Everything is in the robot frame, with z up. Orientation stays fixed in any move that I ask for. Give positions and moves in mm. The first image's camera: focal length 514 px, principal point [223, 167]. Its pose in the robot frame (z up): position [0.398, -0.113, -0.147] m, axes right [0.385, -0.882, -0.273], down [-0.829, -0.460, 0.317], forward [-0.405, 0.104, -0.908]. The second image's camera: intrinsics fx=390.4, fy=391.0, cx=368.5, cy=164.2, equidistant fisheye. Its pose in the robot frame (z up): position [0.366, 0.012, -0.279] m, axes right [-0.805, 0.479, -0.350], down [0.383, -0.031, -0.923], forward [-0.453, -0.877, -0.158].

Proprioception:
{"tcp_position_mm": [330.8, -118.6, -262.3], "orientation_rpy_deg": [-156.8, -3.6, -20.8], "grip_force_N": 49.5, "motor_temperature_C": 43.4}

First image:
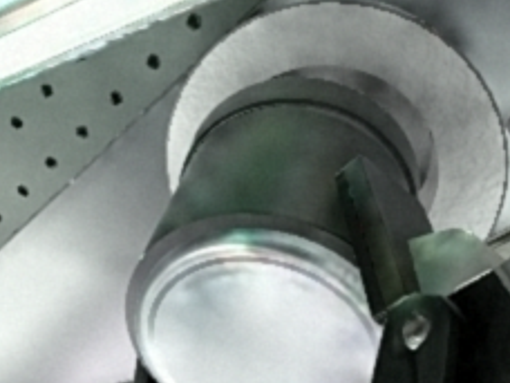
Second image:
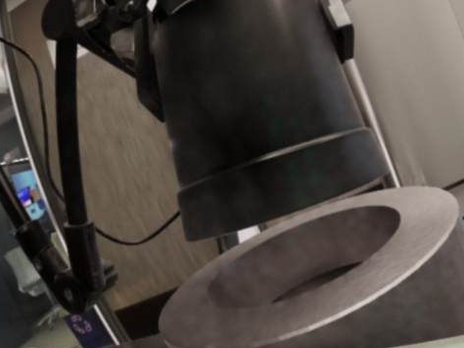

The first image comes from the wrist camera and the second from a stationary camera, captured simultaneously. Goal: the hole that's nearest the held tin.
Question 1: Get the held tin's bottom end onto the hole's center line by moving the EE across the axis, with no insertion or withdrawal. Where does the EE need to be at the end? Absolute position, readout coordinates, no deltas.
[331.7, -124.8, -262.3]

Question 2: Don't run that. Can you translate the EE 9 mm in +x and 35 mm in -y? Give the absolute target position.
[339.8, -153.6, -262.3]
